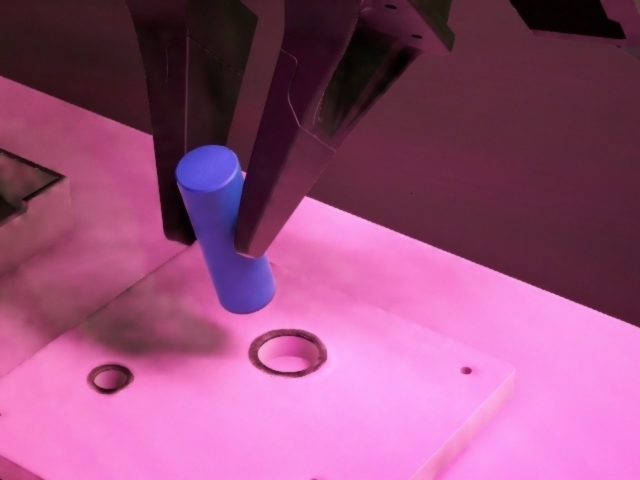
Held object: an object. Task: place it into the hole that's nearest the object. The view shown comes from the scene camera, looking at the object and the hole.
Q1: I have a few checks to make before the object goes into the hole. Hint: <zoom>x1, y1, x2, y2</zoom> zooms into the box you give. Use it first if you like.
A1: <zoom>70, 90, 440, 460</zoom>
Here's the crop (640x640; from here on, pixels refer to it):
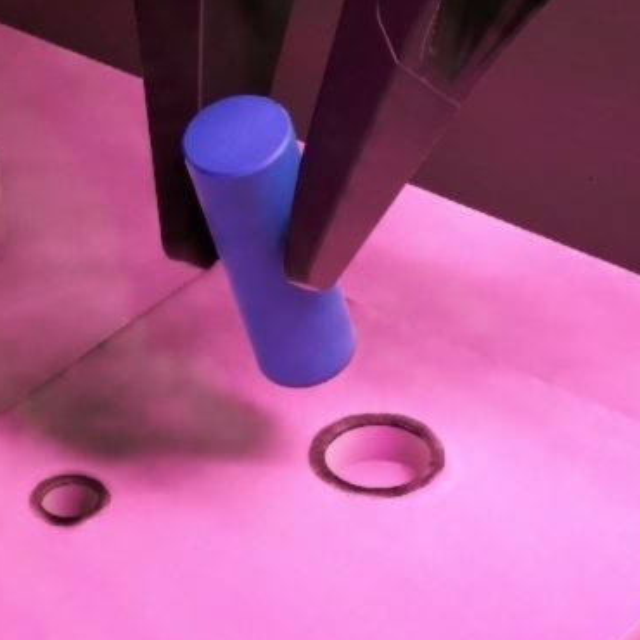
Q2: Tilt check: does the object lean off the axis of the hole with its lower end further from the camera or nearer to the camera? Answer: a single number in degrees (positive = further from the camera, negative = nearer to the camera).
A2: 15
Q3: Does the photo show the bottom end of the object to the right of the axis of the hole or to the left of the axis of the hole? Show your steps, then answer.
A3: Lower end at (306,349), hole at (377,454)
Gap along the axis ≈ 20.8 mm
Pushed straight in, it lands at (308,454)
Its miss has a component of 69.9 px to the left
Scale that way ≈ 6.22 px/mm
Offset = 69.9 / 6.22 = 11.2 mm
Final answer: Left
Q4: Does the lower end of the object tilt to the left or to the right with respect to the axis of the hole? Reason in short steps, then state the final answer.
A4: Lower end at (306,349)
30 mm back along its center line: (265,223)
If it were straight, that would be at (304,187)
The difference has a component of 38.7 px to the left
At about 6.73 px/mm, that's 38.7 / 6.73 = 5.8 mm
Its back end leans asin(5.8 / 30) = 11° that way, so its lower end points to the right
Final answer: Right
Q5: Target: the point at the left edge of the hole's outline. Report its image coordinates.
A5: (324,454)
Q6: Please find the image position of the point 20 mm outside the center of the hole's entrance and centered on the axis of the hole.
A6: (378,353)
